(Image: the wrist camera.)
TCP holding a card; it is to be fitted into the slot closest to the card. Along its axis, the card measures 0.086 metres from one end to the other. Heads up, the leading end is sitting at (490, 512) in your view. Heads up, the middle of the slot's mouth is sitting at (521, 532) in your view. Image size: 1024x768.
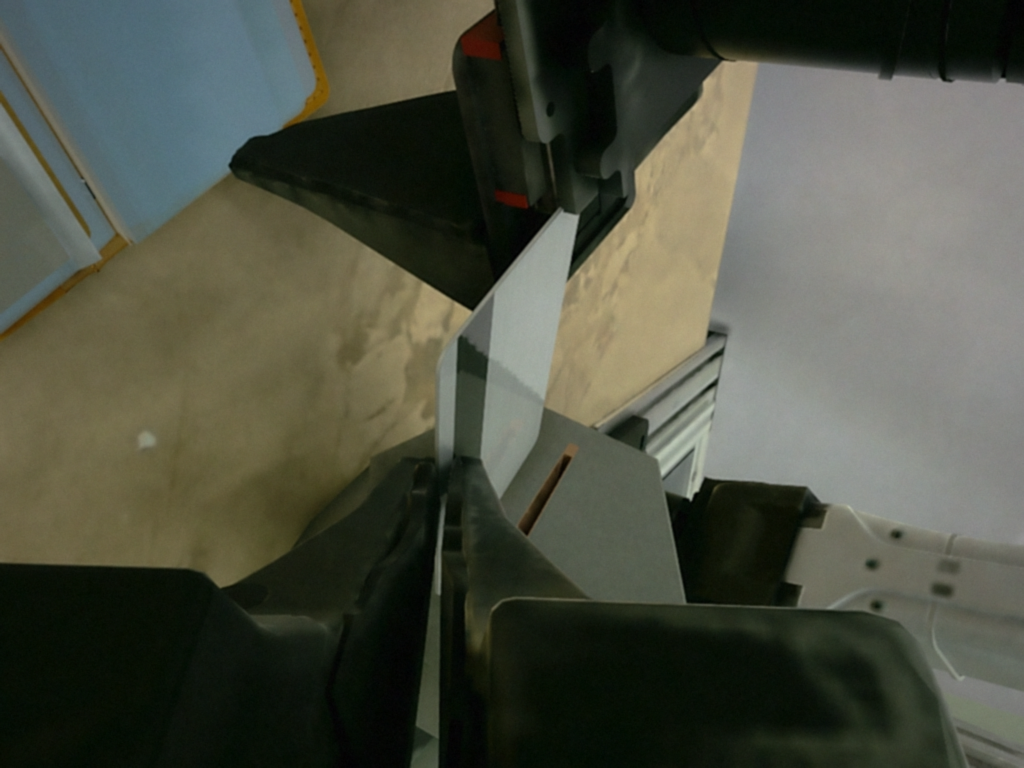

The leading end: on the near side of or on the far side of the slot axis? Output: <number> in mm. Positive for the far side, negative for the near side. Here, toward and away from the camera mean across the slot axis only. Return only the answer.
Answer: +2
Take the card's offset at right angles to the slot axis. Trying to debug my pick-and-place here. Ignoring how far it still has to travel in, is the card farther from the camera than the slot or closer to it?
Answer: Farther
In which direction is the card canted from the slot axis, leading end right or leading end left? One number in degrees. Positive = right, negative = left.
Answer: +1
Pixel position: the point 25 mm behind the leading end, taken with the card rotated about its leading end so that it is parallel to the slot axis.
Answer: (497, 459)
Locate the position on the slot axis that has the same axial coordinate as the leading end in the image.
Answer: (523, 523)
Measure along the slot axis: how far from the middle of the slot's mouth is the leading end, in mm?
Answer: 5 mm
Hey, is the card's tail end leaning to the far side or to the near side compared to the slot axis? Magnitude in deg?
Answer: Far side, 1 degree
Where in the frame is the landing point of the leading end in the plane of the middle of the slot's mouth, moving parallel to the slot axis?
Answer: (489, 521)
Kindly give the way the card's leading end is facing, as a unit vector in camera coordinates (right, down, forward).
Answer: [-0.08, 0.64, 0.77]
